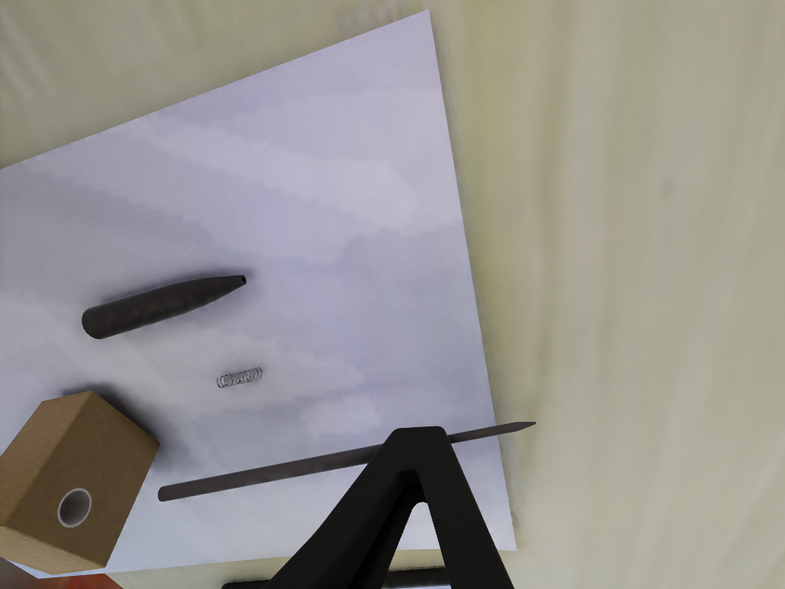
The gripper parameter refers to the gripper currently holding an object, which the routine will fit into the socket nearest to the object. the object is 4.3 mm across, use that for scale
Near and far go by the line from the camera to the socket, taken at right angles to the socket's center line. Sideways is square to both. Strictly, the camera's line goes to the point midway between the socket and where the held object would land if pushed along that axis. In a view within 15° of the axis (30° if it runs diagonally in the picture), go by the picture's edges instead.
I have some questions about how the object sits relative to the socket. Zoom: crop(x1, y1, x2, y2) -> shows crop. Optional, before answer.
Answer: crop(40, 259, 370, 589)
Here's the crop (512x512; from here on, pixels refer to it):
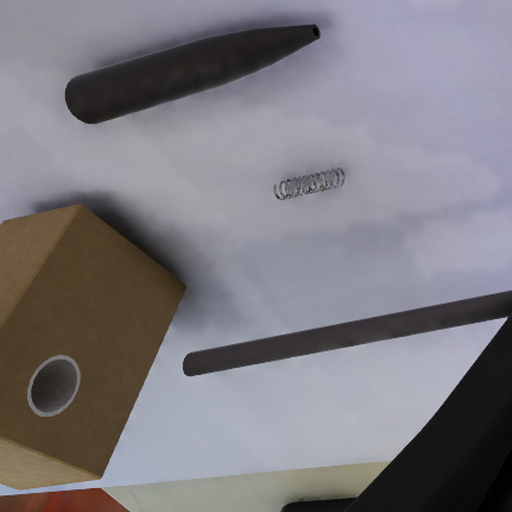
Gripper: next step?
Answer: It's lined up and straight, so slide it straight in.
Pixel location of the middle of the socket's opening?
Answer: [54, 385]
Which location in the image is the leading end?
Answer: [191, 364]
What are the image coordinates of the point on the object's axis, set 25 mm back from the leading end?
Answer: [306, 342]
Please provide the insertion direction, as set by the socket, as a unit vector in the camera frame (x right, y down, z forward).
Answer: [-0.96, 0.22, 0.16]
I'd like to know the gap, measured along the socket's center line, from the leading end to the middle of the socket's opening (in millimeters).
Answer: 34
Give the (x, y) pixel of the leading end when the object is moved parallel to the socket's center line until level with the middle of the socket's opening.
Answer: [47, 387]
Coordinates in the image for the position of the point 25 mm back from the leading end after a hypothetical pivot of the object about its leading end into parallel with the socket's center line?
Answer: [305, 345]
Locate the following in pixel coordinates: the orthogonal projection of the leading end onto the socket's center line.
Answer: [197, 361]
